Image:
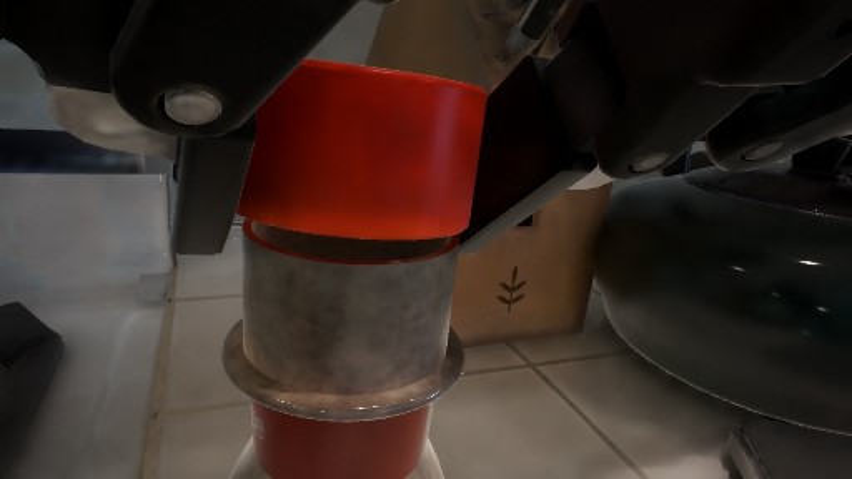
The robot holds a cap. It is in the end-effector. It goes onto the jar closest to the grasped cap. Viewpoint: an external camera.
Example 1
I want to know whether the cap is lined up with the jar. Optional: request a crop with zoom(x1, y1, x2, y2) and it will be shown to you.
zoom(180, 0, 640, 460)
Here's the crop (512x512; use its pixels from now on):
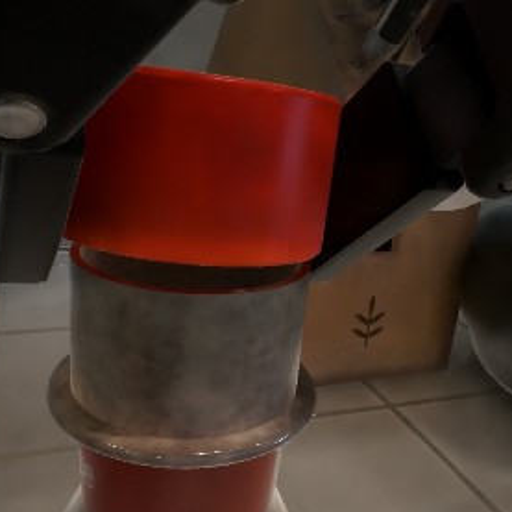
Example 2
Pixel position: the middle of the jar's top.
[193, 252]
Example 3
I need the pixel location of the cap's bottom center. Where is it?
[190, 233]
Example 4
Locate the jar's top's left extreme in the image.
[70, 245]
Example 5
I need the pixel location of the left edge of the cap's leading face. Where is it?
[53, 220]
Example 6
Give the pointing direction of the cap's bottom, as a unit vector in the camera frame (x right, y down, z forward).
[-0.12, 0.97, 0.23]
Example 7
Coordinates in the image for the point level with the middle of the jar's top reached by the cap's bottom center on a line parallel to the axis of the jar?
[189, 248]
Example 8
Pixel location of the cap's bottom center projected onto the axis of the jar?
[194, 237]
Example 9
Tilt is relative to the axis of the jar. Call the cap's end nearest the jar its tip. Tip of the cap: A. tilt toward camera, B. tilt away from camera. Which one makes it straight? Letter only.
B
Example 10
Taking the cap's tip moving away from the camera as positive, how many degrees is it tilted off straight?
-4°
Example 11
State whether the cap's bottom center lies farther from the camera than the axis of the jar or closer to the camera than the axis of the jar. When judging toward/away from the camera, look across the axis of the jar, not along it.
Farther
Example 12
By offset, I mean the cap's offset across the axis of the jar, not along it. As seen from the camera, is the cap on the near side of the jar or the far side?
far
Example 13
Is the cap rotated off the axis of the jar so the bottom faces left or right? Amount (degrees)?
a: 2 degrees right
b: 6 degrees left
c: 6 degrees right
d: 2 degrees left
d
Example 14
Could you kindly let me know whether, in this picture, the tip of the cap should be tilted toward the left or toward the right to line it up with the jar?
The tip should be tilted toward the right.
